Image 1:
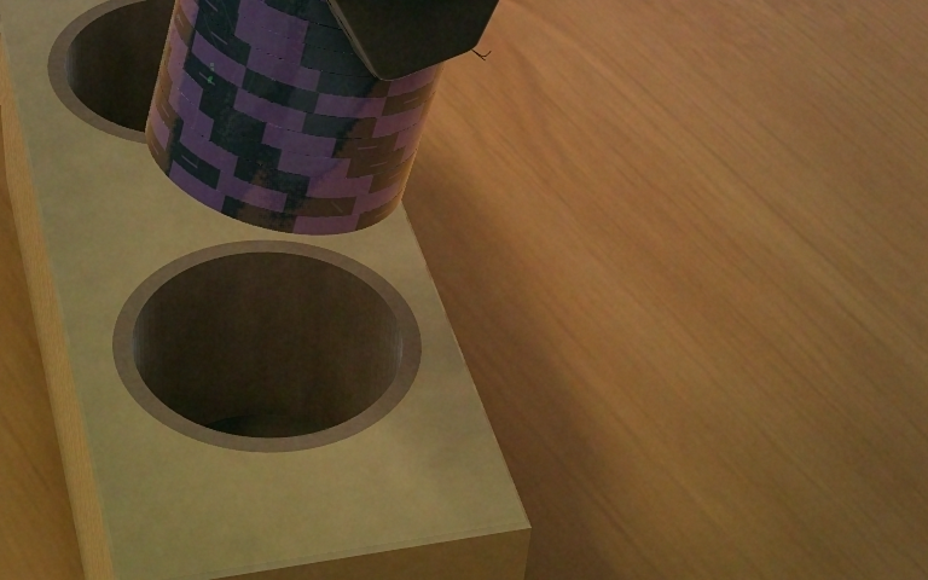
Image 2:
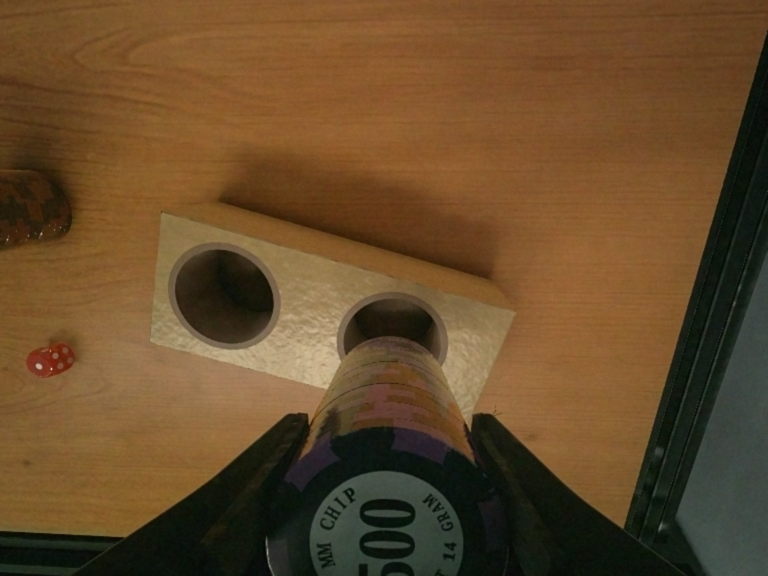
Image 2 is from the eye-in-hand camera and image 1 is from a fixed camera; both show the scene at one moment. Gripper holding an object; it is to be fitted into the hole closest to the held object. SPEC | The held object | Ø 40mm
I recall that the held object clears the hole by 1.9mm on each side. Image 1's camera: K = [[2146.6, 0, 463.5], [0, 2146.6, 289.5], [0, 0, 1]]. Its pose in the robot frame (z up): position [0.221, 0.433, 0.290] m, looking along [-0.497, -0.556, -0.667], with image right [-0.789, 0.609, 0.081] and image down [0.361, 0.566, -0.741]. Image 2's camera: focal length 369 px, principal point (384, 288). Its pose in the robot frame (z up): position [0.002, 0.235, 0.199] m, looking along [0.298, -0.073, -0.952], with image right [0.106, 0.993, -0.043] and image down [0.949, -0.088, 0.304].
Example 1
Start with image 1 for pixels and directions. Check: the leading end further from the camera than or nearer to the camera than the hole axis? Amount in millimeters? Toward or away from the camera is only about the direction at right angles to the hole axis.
Further, 0.3 mm
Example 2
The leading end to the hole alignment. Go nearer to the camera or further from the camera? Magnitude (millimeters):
Nearer, 0.3 mm
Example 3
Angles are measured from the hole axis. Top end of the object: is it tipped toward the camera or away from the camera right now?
away
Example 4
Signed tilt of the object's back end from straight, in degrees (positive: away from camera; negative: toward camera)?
+5°
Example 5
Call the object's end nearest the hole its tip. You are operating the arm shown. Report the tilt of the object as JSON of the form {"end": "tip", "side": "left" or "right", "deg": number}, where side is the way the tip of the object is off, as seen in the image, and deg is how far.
{"end": "tip", "side": "left", "deg": 12}
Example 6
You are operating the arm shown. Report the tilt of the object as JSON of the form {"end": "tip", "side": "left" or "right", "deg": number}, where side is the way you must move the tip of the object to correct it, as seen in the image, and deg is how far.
{"end": "tip", "side": "right", "deg": 12}
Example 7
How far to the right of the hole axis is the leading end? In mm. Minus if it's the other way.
0.5
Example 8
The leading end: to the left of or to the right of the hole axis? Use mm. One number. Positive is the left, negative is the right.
-0.5
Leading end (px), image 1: (276, 155)
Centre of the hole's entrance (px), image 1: (268, 340)
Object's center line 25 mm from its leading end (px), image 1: (316, 14)
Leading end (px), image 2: (389, 392)
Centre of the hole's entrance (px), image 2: (392, 344)
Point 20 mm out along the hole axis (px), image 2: (390, 367)
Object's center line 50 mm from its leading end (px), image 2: (387, 477)
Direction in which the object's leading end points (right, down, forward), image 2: [0.02, -0.08, 1.00]
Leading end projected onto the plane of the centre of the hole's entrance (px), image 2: (392, 343)
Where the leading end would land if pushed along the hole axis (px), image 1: (271, 339)
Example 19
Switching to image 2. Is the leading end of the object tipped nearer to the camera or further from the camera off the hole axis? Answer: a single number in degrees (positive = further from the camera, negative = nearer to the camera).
13
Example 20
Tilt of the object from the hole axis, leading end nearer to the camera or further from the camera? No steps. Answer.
Further
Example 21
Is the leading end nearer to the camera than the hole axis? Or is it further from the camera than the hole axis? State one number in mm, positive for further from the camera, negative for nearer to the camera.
-0.6
